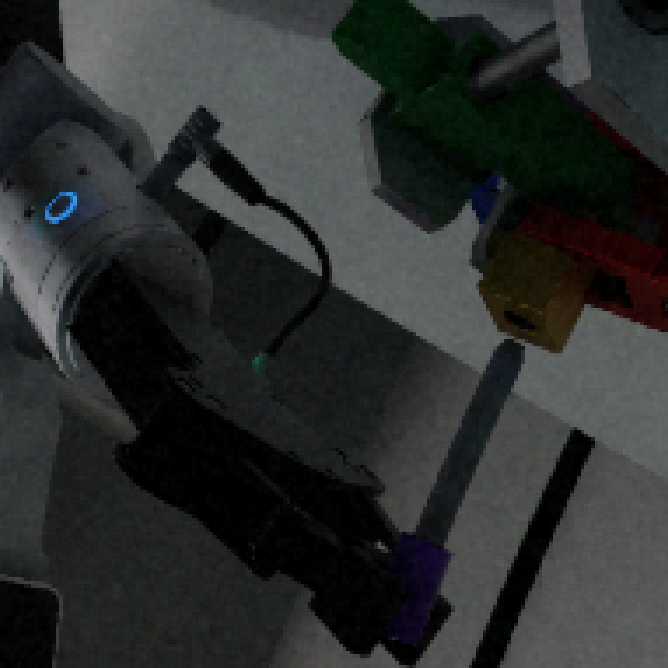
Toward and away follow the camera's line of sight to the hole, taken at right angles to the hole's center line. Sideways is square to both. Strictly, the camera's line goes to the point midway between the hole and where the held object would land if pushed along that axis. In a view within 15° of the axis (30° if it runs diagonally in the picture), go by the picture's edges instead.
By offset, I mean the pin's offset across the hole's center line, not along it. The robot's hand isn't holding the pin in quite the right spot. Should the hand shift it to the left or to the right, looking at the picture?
It should shift it to the left.

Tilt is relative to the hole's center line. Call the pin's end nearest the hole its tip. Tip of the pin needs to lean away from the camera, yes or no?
Yes

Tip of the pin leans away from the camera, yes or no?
No

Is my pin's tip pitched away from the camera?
No.

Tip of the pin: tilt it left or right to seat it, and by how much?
Right by 2°

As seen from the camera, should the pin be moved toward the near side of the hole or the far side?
near

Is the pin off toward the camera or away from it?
away

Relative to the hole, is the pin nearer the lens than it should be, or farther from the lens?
Farther
